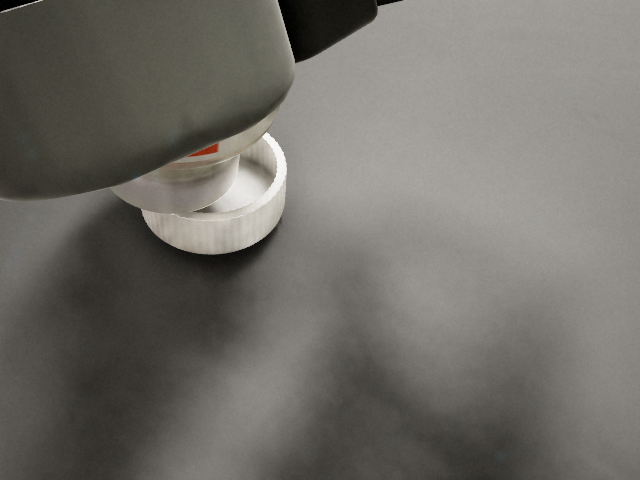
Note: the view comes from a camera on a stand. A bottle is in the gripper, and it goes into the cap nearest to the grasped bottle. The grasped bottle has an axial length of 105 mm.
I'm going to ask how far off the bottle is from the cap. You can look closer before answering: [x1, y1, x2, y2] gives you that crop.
[30, 10, 360, 340]
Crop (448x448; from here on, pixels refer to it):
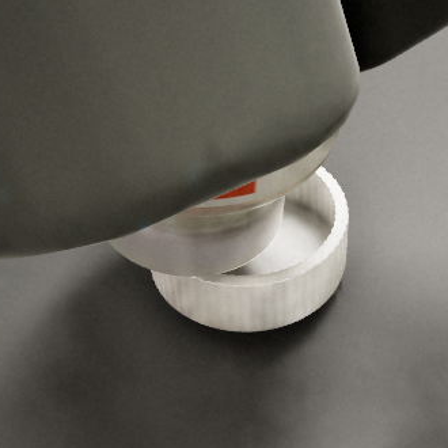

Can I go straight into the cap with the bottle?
No. Swing the bottle's rear end 5 degrees to the left and 5 degrees further from the camera, pivoting on its lower end. Move the bottle 10.4 mm to the right and 0.7 mm further from the camera. Then slide it straight in.
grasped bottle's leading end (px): (190, 203)
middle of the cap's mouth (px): (246, 209)
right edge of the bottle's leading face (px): (282, 202)
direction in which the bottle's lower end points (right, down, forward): [-0.19, 0.58, 0.79]
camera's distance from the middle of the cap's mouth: 17.5 cm
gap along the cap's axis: 3.2 mm
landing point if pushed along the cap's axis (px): (192, 215)
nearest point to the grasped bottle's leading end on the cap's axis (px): (245, 197)
